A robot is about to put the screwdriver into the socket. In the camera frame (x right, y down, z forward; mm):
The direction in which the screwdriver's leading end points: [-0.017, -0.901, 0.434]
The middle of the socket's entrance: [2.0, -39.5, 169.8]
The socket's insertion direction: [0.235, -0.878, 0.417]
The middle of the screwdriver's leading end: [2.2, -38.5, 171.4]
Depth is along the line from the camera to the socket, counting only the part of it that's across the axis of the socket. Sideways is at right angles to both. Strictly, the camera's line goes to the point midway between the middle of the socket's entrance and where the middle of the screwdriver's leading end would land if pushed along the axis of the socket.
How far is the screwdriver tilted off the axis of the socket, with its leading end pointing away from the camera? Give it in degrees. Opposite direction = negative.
3
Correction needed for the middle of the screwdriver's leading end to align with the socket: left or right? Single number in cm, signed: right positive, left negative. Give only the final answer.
-0.06
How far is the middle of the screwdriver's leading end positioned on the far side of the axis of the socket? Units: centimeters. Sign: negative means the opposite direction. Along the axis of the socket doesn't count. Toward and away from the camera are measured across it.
0.18
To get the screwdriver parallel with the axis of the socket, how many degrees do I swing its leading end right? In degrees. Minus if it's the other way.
14
